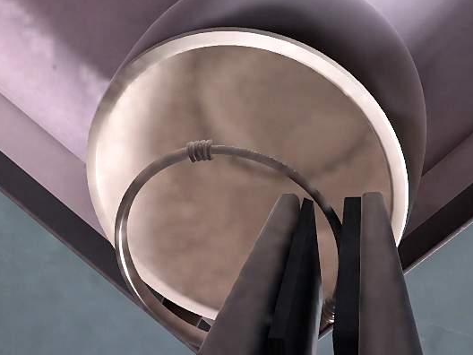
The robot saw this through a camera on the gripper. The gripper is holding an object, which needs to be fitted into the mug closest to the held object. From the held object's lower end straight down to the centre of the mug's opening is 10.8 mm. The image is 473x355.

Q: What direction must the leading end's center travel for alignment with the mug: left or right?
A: left
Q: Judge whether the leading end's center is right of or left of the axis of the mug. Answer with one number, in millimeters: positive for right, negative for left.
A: +4
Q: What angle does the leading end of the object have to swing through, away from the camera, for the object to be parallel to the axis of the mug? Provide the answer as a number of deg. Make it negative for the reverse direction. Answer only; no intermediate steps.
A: +1
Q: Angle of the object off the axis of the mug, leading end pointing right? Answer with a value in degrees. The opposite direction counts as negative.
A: -1
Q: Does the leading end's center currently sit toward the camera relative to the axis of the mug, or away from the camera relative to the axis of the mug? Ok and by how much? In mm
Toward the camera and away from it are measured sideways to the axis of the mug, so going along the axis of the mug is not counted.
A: 6 mm away
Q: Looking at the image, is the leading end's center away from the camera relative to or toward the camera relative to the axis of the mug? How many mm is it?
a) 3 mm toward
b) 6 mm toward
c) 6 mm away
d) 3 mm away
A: c
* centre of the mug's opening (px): x=233, y=191
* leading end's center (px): x=231, y=246
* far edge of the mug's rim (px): x=186, y=300
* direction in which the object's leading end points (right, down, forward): [0.27, -0.33, 0.91]
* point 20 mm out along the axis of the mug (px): x=209, y=240
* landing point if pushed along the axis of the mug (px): x=242, y=220
